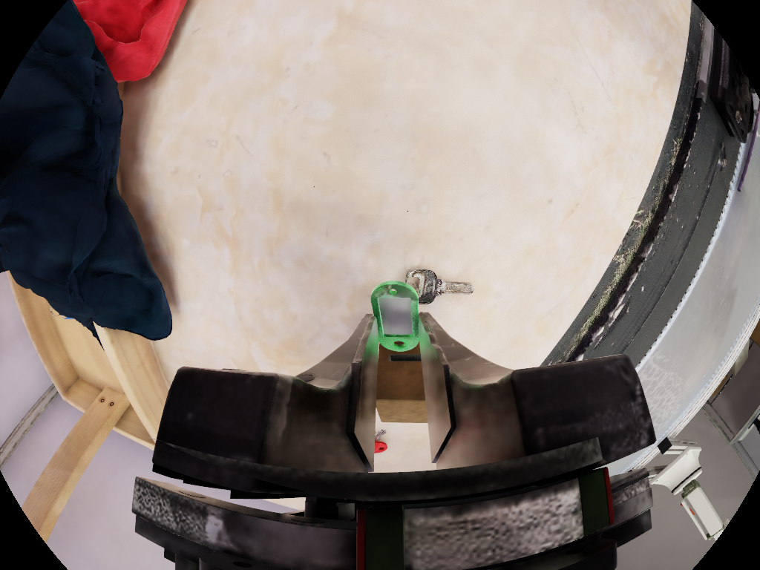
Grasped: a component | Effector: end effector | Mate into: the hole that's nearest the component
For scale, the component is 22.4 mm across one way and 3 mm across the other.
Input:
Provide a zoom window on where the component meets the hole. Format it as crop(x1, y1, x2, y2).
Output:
crop(320, 240, 490, 410)
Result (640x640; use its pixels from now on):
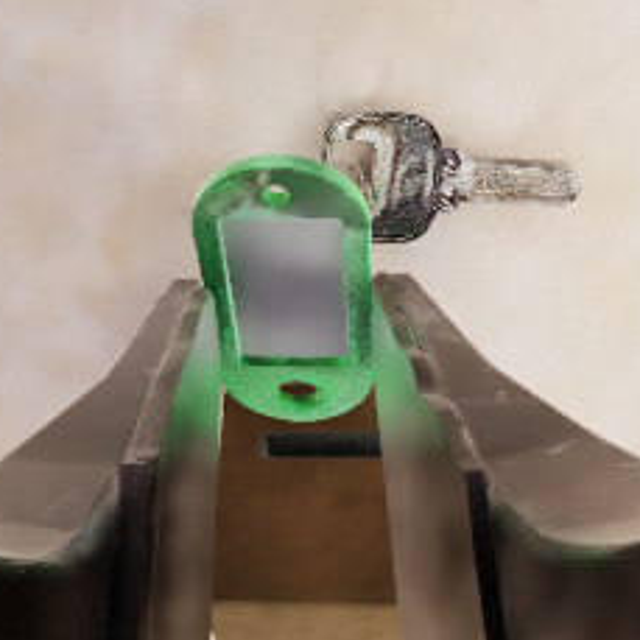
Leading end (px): (300, 415)
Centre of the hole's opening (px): (338, 445)
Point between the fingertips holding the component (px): (289, 270)
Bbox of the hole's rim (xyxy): [264, 432, 413, 457]
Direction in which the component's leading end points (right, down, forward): [0.11, 0.76, 0.64]
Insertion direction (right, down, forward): [0.12, 0.71, 0.69]
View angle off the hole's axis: 31°
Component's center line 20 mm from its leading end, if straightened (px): (291, 334)
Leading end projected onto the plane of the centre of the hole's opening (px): (306, 469)
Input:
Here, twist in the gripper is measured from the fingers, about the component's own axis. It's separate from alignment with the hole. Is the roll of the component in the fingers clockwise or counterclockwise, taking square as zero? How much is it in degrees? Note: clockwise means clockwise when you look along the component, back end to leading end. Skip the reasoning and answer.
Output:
7° clockwise
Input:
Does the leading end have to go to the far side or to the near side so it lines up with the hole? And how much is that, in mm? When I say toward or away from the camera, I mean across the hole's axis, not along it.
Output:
4.0 mm to the far side
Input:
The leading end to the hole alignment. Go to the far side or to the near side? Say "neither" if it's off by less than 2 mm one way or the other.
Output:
Far side
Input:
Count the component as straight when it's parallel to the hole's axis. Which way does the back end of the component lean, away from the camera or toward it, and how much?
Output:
Away from the camera, 4 degrees.
